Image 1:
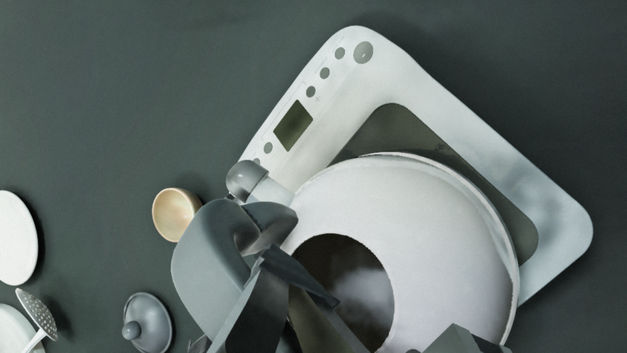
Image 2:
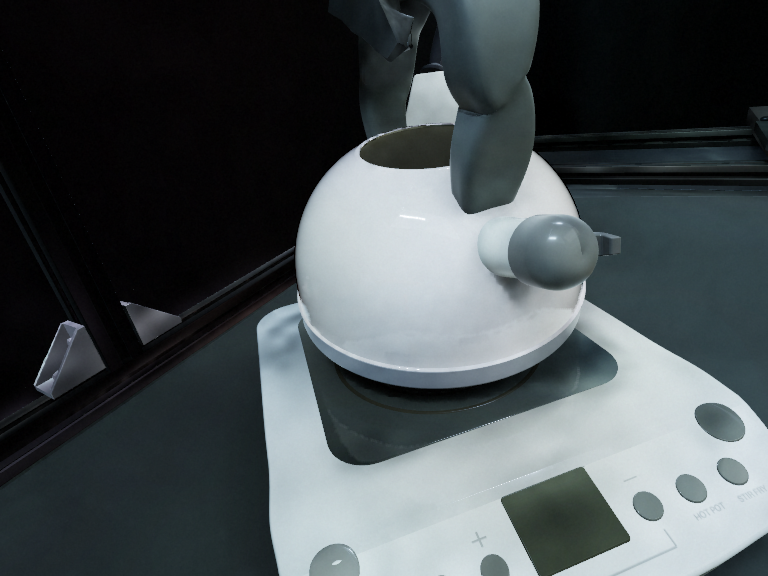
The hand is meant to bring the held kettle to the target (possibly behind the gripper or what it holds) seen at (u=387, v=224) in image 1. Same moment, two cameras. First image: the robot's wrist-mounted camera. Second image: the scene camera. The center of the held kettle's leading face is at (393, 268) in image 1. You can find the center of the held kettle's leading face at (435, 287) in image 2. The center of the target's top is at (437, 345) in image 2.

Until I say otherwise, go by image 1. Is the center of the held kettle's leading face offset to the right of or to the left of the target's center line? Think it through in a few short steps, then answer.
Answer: Leading end at (393, 268), target at (387, 224)
Gap along the axis ≈ 16.9 mm
Pushed straight on, it lands at (401, 260)
Its miss has a component of 15.2 px to the right
Scale that way ≈ 1.71 px/mm
Offset = 15.2 / 1.71 = 8.9 mm
Answer: Right
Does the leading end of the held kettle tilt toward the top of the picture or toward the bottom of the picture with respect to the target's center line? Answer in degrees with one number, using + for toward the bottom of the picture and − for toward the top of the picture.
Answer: 6
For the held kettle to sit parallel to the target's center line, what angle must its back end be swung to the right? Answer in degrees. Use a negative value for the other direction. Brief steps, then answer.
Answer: Leading end at (393, 268)
50 mm back along its center line: (352, 288)
If it were straight, that would be at (361, 301)
The difference has a component of 9.9 px to the left
At about 2.16 px/mm, that's 9.9 / 2.16 = 4.6 mm
Its back end leans asin(4.6 / 50) = 5° that way, so its leading end points to the right
Answer: 5
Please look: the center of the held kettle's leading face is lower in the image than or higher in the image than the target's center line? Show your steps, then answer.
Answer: Leading end at (393, 268), target at (387, 224)
Gap along the axis ≈ 16.9 mm
Pushed straight on, it lands at (401, 260)
Its miss has a component of 34.2 px toward the bottom of the picture
Scale that way ≈ 1.7 px/mm
Offset = 34.2 / 1.7 = 20.1 mm
Answer: Lower
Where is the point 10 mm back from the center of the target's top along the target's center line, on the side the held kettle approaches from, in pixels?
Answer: (382, 228)
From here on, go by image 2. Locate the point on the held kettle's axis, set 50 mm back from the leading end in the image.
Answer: (430, 186)
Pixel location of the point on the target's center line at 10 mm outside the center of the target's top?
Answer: (435, 326)
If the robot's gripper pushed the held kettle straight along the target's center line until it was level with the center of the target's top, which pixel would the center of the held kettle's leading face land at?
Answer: (438, 318)
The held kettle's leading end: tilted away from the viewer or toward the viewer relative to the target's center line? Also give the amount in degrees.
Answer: Away, 7°
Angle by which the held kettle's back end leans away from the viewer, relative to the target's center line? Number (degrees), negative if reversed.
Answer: -7
